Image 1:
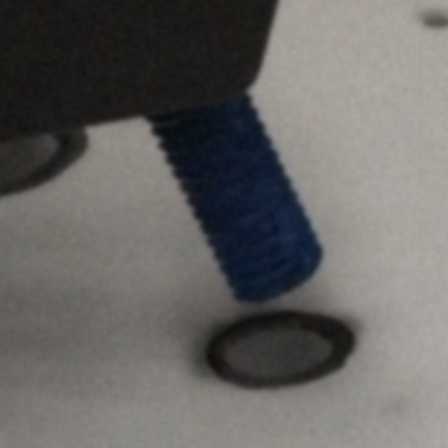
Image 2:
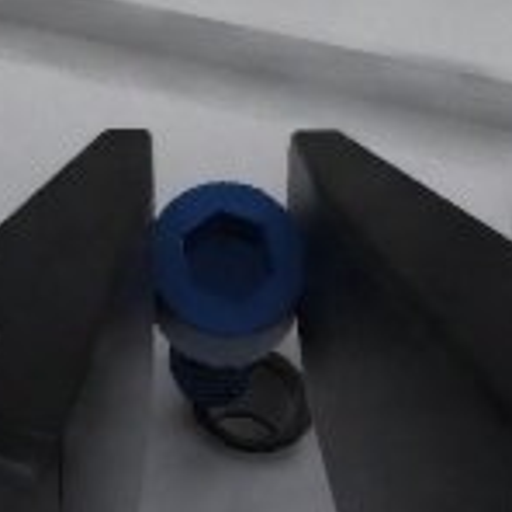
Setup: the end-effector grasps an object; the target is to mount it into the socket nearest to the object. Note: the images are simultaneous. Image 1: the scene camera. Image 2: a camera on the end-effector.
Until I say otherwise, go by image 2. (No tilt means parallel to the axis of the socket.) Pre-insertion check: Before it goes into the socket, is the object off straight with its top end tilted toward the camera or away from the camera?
Its top end is tilted 19° toward the camera.
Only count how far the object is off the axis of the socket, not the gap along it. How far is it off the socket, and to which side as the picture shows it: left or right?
4.1 mm to the left
